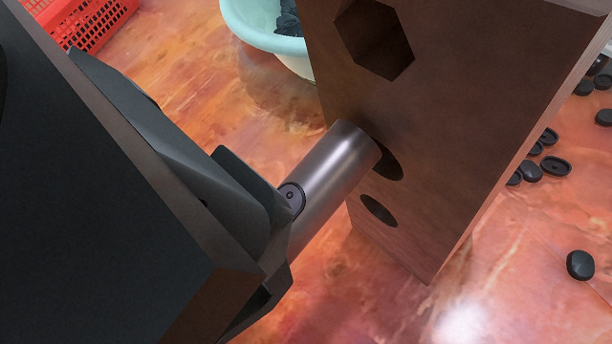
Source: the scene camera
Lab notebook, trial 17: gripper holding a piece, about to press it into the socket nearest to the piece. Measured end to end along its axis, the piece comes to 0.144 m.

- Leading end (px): (358, 138)

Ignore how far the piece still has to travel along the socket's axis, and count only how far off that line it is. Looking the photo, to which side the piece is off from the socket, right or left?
Left

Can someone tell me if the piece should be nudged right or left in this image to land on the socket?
It should be nudged right.
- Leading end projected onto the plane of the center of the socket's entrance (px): (365, 131)
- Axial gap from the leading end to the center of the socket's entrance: 4.1 mm

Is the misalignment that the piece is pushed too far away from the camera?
No

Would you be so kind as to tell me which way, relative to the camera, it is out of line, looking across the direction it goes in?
Toward the camera

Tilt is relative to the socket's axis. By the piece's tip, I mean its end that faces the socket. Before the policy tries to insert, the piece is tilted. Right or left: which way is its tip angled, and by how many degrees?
Left, 3 degrees

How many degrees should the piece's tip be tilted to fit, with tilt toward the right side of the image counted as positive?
3°
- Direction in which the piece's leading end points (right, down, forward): [0.65, -0.75, 0.12]
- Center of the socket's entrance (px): (376, 157)

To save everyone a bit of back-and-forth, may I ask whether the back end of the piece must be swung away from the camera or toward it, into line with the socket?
Toward
